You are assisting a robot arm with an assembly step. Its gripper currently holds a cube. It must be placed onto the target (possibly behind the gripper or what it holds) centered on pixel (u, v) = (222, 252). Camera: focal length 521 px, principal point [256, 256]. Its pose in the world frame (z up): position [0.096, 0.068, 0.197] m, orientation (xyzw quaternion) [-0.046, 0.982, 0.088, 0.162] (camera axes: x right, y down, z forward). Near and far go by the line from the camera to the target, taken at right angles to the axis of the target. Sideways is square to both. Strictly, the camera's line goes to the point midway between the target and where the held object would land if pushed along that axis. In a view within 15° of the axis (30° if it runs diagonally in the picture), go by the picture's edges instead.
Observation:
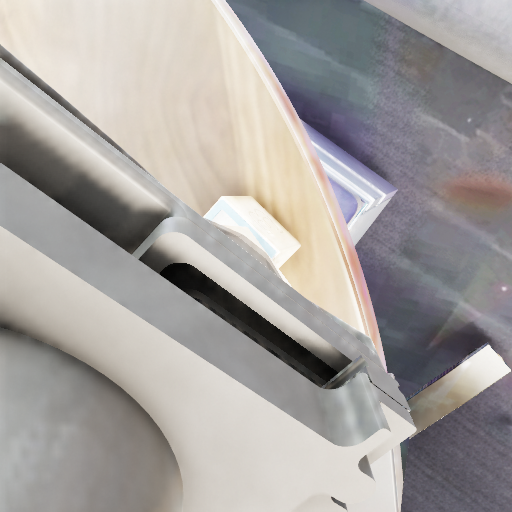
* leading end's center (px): [241, 286]
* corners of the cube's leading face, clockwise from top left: [187, 277], [247, 225], [300, 296], [236, 346]
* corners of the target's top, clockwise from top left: [221, 195], [277, 252], [224, 308], [172, 253]
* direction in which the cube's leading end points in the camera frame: [0.37, -0.06, 0.93]
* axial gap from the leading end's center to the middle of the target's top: 4.1 mm
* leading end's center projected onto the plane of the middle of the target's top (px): [245, 283]

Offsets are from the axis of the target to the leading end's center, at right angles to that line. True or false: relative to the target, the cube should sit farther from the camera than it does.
True

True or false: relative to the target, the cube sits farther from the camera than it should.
False

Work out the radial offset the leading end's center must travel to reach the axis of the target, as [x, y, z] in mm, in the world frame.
[9.2, -10.0, 0.0]

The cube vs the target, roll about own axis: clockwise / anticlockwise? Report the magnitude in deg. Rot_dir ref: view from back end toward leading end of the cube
6° clockwise

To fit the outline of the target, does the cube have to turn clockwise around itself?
no

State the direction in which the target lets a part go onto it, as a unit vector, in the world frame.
[0.00, 0.00, -1.00]

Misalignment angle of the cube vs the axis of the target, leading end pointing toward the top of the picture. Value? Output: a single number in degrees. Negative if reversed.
-6

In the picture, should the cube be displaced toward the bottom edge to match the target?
No

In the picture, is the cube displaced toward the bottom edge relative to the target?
Yes
